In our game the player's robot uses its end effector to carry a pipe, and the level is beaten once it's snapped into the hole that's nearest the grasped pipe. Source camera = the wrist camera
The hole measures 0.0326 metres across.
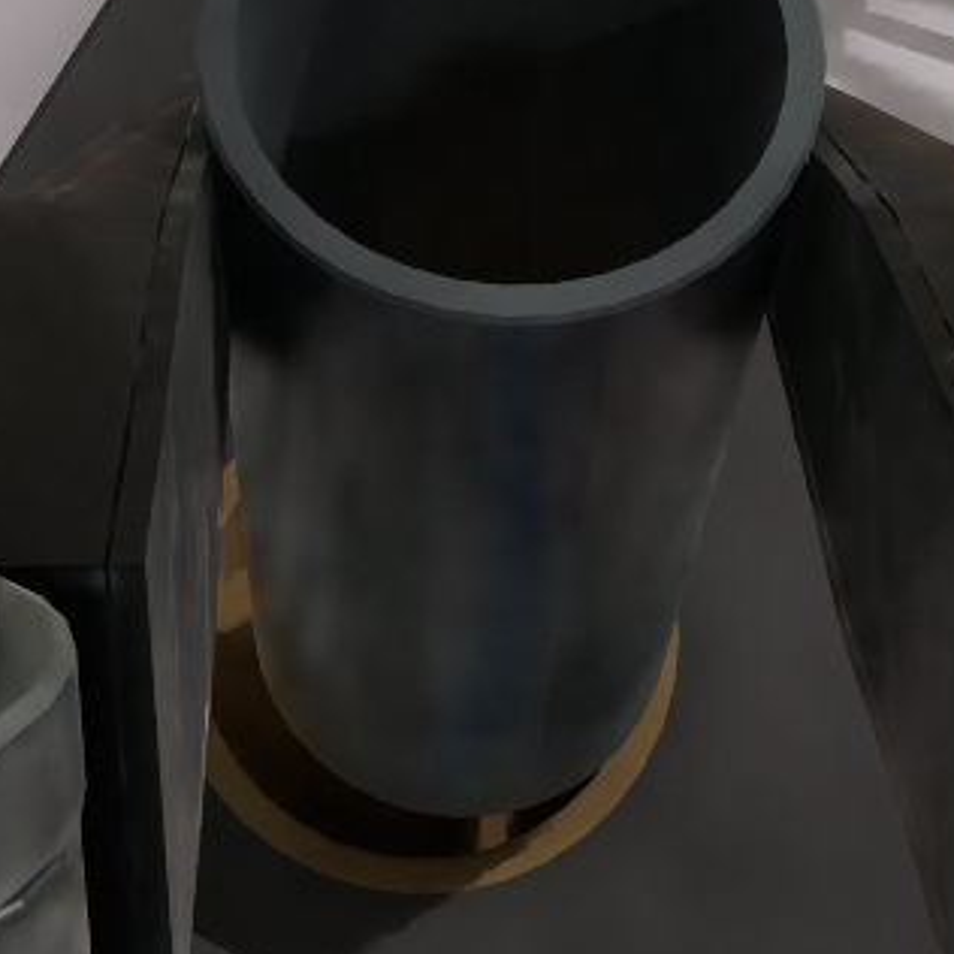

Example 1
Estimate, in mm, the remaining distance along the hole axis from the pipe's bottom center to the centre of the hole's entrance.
Hard to tell from nearly end-on: about 0 to 17 mm. A look from the side would help.
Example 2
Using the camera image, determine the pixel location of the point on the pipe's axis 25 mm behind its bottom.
[473, 466]
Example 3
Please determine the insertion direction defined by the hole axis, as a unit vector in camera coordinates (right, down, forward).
[-0.02, 0.41, 0.91]
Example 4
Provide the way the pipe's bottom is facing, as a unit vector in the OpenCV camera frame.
[-0.02, 0.53, 0.85]
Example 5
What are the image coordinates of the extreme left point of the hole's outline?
[195, 624]
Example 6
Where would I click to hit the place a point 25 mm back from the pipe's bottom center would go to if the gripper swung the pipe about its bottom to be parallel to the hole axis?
[476, 521]
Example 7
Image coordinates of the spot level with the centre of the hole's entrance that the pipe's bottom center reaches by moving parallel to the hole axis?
[457, 630]
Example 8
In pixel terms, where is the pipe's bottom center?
[460, 611]
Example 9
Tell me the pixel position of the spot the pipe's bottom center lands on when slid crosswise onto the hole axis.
[423, 606]
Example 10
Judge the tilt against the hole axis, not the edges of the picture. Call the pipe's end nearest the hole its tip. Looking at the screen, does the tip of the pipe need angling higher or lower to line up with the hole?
Higher
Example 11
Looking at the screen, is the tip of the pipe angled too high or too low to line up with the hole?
Too low
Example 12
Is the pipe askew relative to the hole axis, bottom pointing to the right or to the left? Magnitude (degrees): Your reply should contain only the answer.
0°
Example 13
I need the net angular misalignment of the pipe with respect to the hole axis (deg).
8
